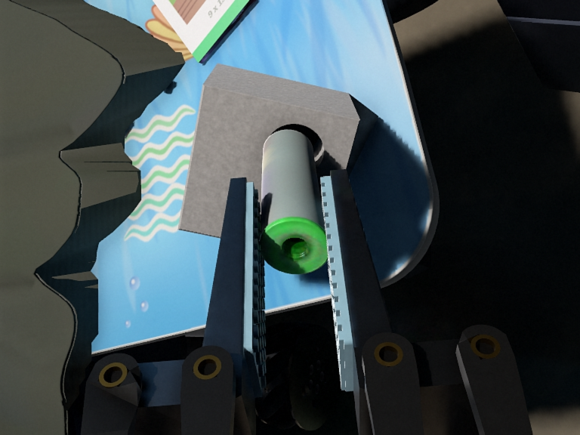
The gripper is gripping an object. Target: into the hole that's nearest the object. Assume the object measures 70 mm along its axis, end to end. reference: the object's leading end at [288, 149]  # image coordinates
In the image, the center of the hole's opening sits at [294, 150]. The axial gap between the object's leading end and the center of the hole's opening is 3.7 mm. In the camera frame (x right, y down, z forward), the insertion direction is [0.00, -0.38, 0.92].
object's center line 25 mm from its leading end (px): [289, 179]
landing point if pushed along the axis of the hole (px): [288, 146]
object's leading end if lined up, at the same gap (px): [294, 153]

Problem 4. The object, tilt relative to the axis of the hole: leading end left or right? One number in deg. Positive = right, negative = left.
-1

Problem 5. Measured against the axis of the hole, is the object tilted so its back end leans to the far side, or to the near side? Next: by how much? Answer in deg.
8 degrees to the far side

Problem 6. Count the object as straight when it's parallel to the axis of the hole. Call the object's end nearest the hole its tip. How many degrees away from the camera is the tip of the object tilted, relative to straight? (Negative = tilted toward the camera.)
-8°

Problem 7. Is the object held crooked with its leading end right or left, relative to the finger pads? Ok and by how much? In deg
0 degrees

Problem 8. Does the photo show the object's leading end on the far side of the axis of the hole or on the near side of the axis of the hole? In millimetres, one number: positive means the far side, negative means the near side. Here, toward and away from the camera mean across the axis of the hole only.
-1.6

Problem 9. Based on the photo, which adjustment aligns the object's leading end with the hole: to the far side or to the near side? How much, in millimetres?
1.6 mm to the far side
